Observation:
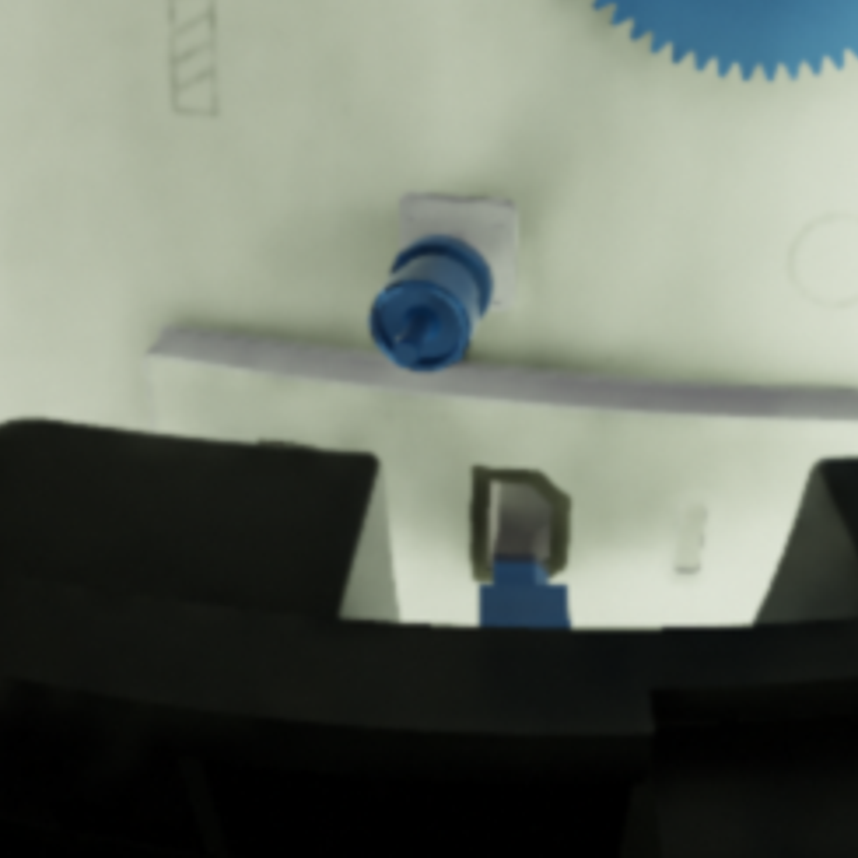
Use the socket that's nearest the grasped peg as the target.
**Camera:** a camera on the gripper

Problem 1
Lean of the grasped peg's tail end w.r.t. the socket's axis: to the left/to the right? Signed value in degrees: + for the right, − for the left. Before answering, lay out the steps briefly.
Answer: Leading end at (520, 596)
10 mm back along its center line: (520, 637)
If it were straight, that would be at (511, 638)
The difference has a component of 9.3 px to the right
At about 6.99 px/mm, that's 9.3 / 6.99 = 1.3 mm
Its tail end leans asin(1.3 / 10) = 7° that way, so its leading end points to the left
=> 7
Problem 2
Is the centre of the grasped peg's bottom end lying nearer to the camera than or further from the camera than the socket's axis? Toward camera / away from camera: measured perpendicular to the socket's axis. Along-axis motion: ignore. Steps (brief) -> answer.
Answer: Leading end at (520, 596), socket at (519, 530)
Gap along the axis ≈ 13.0 mm
Pushed straight in, it lands at (530, 546)
Its miss has a component of 13.4 px further from the camera
Scale that way ≈ 4.76 px/mm
Offset = 13.4 / 4.76 = 2.8 mm
=> further
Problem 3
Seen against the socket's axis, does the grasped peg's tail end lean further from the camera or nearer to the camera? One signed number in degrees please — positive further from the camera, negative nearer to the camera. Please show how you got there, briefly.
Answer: If it were straight, the grasped peg would be seen about 41° from end-on
It's seen about 39° from end-on
Its tail end leans 41 - 39 = 2° nearer to the camera, so its leading end points further from the camera
=> -2
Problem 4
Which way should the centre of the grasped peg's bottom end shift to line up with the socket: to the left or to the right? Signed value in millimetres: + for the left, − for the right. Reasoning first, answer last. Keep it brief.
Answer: Leading end at (520, 596), socket at (519, 530)
Gap along the axis ≈ 13.0 mm
Pushed straight in, it lands at (530, 546)
Its miss has a component of 13.7 px to the right
Scale that way ≈ 6.26 px/mm
Offset = 13.7 / 6.26 = 2.2 mm
=> 2.2
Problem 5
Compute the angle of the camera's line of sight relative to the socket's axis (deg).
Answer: 38°
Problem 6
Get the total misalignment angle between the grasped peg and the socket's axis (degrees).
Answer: 8°
